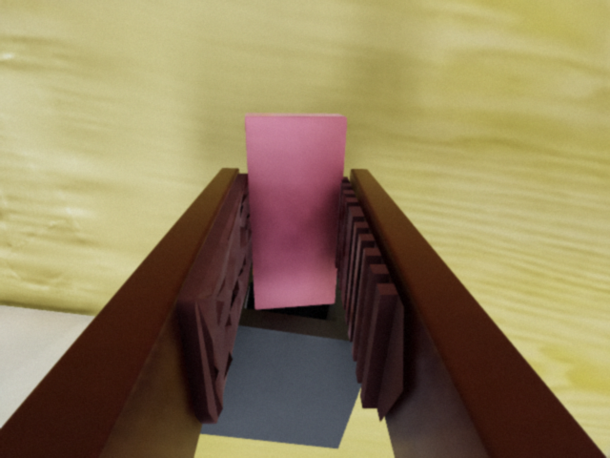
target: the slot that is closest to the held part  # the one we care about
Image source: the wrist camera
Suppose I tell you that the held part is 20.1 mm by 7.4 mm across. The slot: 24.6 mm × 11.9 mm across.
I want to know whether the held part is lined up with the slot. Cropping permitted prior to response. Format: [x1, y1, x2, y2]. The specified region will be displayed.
[110, 70, 440, 400]
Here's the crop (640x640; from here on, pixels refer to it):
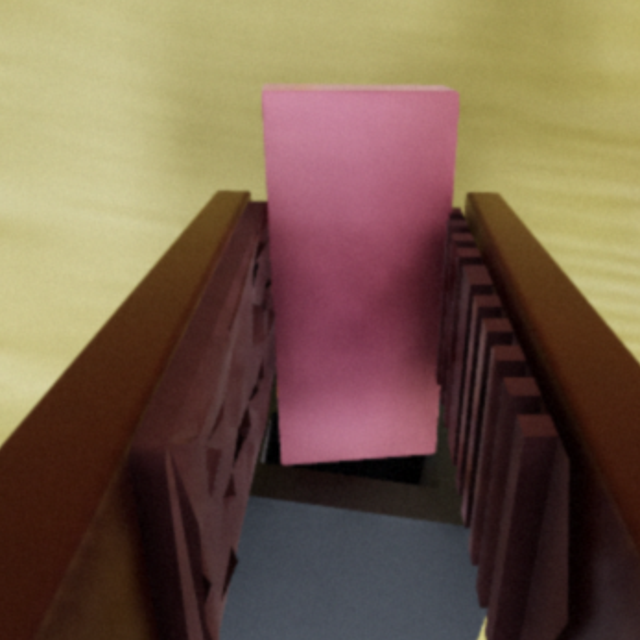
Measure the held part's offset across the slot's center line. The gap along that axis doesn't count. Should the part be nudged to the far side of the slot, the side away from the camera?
Yes
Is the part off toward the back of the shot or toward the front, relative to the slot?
Toward the front
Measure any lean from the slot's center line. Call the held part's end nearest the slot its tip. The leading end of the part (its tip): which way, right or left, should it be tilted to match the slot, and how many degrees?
Left, 10°
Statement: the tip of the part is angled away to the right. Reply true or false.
true
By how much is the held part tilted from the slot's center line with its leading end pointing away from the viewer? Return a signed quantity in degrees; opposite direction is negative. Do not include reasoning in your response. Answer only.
+1
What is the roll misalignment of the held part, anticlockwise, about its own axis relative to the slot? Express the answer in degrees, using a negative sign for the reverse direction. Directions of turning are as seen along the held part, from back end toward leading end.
+8
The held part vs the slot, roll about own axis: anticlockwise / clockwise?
anticlockwise
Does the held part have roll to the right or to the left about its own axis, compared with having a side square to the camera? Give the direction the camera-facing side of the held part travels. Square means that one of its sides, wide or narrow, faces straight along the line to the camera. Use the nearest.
right
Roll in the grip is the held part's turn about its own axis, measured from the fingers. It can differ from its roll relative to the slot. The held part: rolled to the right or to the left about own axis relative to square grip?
right
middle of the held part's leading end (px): (356, 443)
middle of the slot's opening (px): (351, 448)
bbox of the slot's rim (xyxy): [260, 412, 439, 488]
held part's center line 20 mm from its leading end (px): (357, 307)
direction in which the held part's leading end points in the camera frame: [-0.02, 0.91, 0.41]
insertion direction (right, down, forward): [-0.19, 0.89, 0.40]
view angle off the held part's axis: 54°
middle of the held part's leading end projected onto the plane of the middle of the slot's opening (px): (351, 469)
